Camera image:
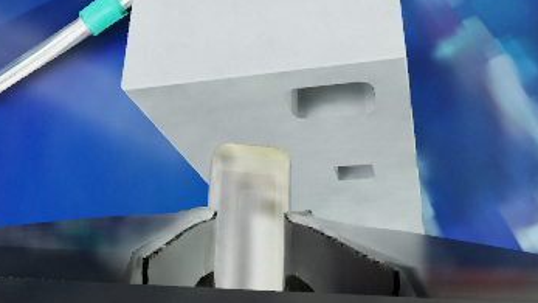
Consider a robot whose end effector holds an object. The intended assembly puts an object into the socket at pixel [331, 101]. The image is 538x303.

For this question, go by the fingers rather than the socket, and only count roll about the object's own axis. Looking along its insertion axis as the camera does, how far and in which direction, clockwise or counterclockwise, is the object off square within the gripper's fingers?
It's 9.0° clockwise off square in the fingers.
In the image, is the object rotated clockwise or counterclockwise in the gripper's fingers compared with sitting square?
clockwise
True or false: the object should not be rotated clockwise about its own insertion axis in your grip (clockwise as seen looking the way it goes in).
True
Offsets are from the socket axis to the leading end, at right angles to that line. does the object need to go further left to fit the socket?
no
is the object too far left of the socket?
yes
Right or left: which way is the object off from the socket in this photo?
It's off to the left.
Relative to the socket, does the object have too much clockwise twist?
Yes.
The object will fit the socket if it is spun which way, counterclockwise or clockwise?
counterclockwise
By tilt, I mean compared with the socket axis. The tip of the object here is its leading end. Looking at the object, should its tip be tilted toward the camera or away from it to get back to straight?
away
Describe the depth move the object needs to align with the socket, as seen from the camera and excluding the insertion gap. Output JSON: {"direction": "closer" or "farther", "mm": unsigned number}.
{"direction": "farther", "mm": 10}
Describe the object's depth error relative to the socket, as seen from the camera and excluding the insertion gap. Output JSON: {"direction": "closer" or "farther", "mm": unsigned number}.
{"direction": "closer", "mm": 10}
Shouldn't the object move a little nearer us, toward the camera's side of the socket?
No
